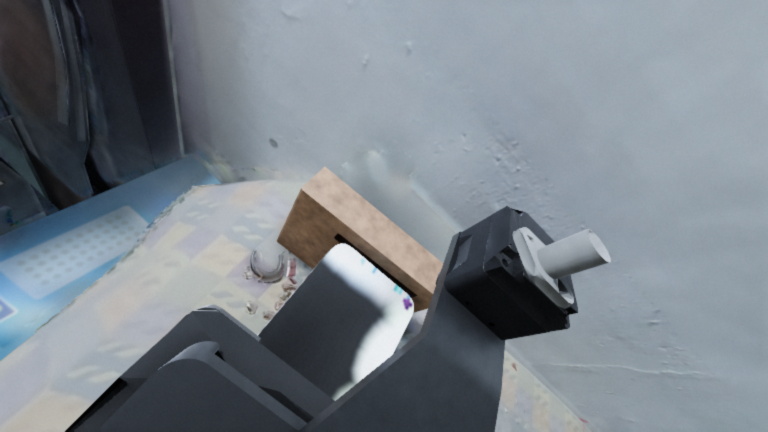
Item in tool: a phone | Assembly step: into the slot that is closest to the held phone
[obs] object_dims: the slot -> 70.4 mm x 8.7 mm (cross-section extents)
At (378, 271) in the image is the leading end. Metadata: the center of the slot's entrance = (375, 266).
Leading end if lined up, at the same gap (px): (373, 270)
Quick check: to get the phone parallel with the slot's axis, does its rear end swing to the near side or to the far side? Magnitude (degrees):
Near side, 6 deg
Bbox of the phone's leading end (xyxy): [343, 242, 413, 299]
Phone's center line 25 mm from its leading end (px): (357, 302)
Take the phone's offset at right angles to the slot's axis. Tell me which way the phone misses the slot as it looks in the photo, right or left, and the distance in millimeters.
Right, 3.2 millimeters
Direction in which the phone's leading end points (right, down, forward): [0.50, -0.66, 0.55]
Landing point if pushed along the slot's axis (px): (380, 268)
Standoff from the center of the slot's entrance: 3.2 mm
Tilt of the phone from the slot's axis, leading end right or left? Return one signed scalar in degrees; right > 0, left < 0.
4
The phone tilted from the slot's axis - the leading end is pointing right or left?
Right
